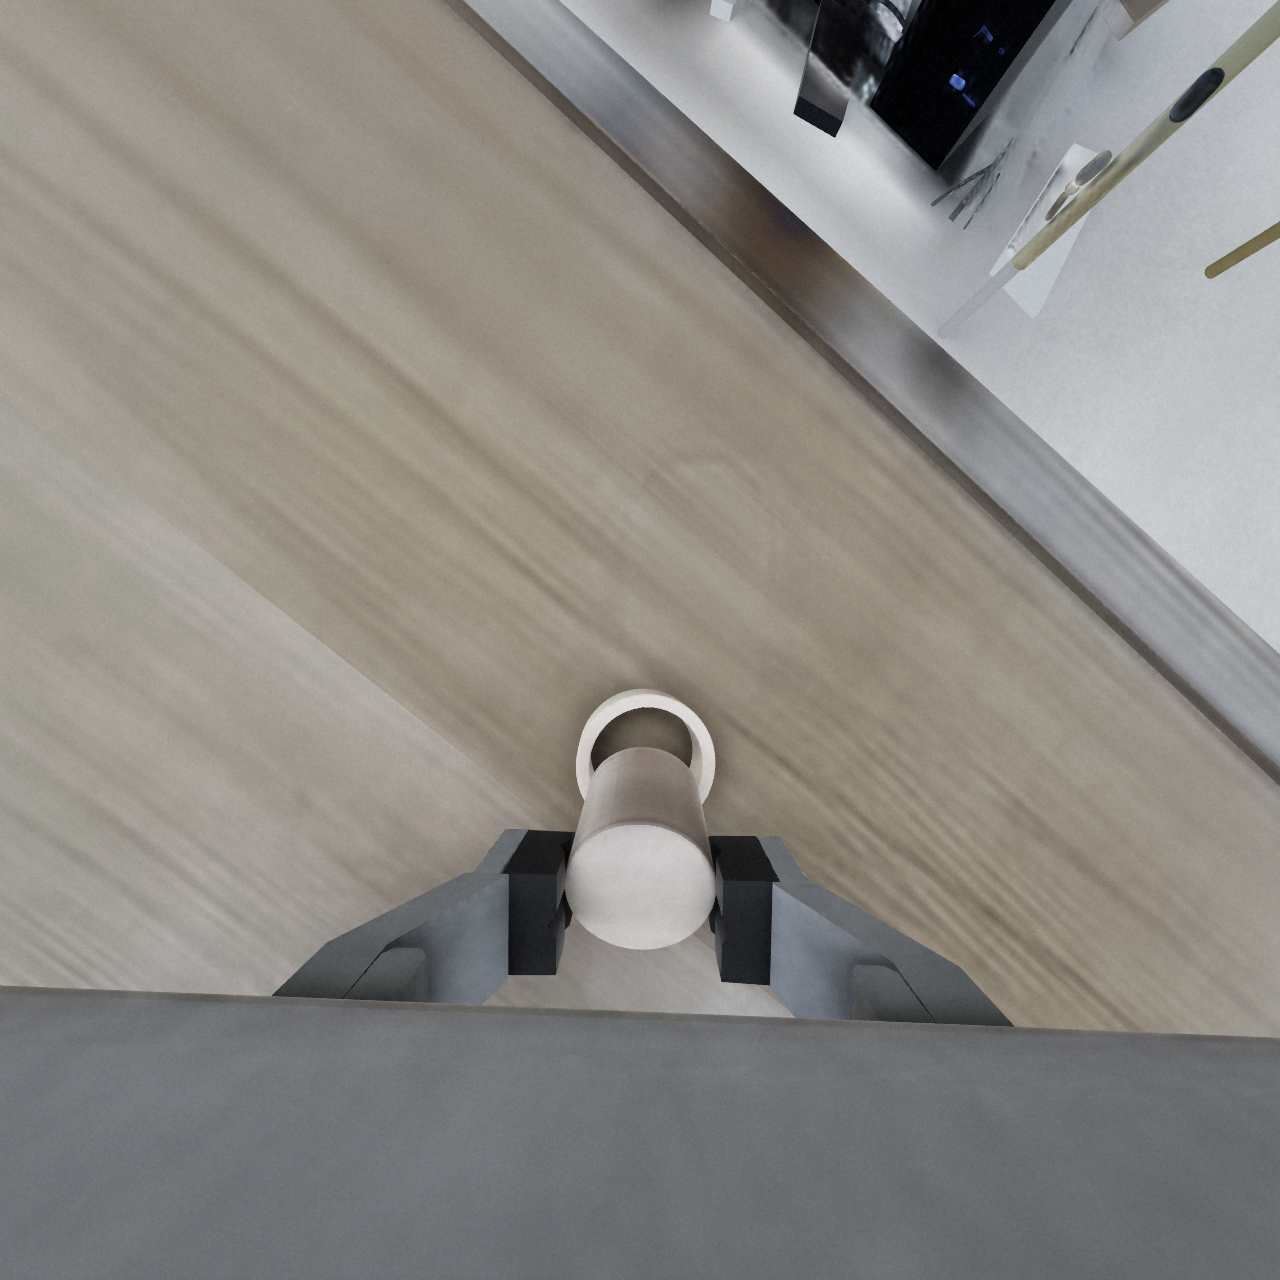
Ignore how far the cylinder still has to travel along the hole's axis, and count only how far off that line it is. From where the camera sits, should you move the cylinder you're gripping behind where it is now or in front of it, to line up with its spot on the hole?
In front
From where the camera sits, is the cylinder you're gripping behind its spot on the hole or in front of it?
Behind
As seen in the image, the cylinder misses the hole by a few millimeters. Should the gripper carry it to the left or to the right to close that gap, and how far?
To the right, 3.3 mm
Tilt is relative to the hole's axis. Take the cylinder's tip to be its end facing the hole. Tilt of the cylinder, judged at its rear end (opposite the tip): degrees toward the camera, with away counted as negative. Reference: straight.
-11°
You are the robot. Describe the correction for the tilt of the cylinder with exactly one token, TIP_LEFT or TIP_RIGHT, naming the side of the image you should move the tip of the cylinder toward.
TIP_LEFT
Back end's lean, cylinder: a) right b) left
b
